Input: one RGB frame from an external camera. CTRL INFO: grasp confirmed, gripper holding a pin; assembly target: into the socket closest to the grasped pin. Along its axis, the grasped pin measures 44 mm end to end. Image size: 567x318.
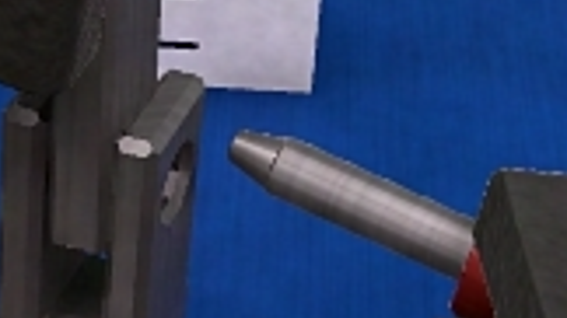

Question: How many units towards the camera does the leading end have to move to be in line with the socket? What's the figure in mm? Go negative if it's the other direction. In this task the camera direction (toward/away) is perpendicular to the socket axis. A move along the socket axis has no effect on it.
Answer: 1.4

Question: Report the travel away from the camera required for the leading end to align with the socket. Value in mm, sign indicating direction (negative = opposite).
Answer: -1.4
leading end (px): x=233, y=144
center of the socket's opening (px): x=176, y=181
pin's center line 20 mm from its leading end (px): x=457, y=246
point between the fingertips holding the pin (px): x=557, y=271
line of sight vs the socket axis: 76°
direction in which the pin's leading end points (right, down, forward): [-0.90, -0.40, 0.16]
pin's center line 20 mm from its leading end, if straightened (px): x=470, y=209
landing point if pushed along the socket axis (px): x=194, y=133
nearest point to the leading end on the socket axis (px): x=215, y=192
